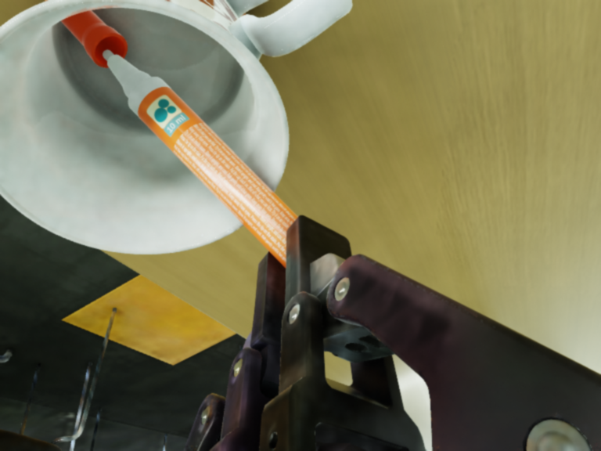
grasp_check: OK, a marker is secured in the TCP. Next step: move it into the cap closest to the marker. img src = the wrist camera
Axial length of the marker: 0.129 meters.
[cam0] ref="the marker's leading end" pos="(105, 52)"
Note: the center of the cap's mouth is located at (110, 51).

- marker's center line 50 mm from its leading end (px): (190, 139)
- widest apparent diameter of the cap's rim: 32 px
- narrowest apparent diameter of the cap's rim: 27 px
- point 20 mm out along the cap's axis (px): (141, 82)
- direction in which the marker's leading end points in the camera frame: [-0.70, -0.70, 0.12]
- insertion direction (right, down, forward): [-0.69, -0.70, 0.18]
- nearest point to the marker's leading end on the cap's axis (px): (112, 53)
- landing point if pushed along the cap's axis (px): (103, 50)
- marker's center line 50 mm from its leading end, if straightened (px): (187, 136)
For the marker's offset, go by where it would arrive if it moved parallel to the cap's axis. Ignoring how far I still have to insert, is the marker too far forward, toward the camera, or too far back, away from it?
It's too far forward.
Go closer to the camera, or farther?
Farther.
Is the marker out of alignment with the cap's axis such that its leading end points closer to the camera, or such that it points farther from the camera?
closer
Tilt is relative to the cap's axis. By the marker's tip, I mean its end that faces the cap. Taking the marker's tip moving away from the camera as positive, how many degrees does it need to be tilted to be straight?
4°
